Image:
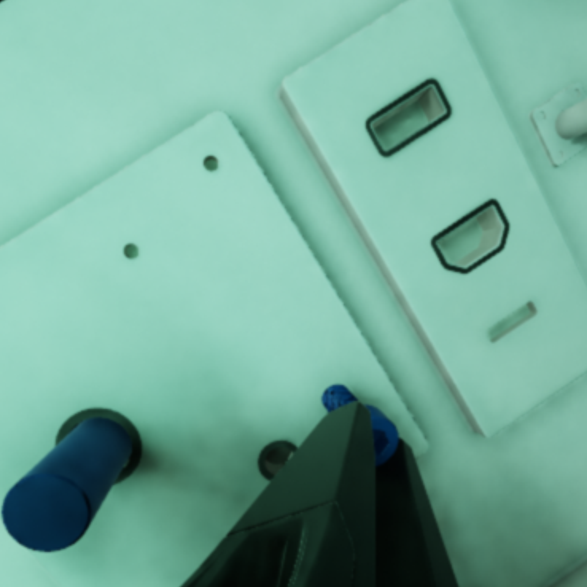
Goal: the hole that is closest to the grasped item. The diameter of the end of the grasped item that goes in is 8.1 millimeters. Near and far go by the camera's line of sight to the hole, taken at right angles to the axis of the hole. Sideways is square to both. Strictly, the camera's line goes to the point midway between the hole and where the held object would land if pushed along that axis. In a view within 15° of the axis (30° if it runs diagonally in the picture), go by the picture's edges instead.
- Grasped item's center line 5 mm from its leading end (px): (341, 403)
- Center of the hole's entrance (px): (280, 461)
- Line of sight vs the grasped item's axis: 28 deg
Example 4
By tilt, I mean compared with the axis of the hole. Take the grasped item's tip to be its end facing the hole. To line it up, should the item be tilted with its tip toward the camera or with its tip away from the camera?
Tilt it 11° with its tip away from the camera.
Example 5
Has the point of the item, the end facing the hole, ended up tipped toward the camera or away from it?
Toward the camera
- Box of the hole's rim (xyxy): [265, 447, 295, 476]
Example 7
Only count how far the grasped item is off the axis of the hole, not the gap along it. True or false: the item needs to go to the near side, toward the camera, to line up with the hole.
False
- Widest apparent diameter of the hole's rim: 31 px
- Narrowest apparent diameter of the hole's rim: 29 px
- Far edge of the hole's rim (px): (287, 474)
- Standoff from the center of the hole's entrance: 4 mm
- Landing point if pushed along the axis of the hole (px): (332, 393)
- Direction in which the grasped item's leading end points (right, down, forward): [-0.26, -0.32, 0.91]
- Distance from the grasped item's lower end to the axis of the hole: 25 mm
